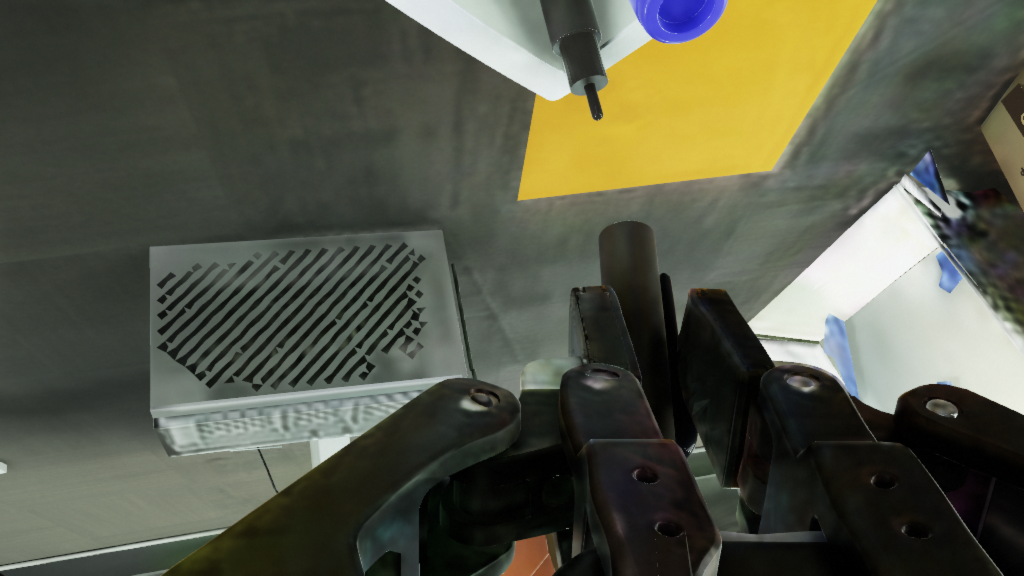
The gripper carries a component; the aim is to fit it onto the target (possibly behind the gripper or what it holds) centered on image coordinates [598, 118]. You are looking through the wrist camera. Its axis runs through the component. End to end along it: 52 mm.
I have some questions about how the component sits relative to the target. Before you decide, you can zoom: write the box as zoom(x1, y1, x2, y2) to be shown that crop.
zoom(460, 90, 770, 400)
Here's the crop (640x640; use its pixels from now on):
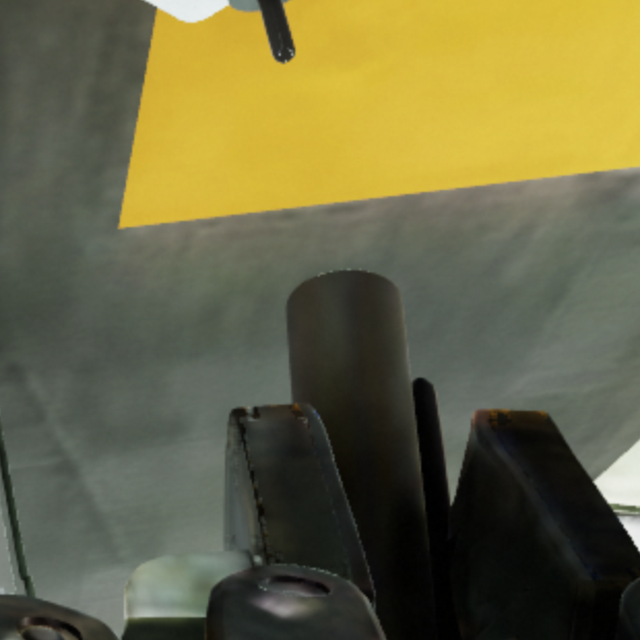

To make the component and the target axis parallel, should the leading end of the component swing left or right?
left

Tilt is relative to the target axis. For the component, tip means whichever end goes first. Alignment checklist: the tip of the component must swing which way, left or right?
left

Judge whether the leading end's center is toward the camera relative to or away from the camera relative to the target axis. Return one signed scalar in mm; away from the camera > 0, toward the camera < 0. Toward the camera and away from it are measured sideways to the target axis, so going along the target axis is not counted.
4

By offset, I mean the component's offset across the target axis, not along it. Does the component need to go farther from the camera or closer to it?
Closer to the camera, by 4 mm.

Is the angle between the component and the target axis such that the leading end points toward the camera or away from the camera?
away

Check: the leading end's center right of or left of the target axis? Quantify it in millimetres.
1 mm left
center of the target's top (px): (285, 59)
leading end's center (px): (343, 302)
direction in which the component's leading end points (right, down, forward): [0.00, -0.84, 0.54]
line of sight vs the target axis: 55 degrees
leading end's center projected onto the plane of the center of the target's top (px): (281, 81)
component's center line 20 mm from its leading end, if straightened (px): (390, 471)
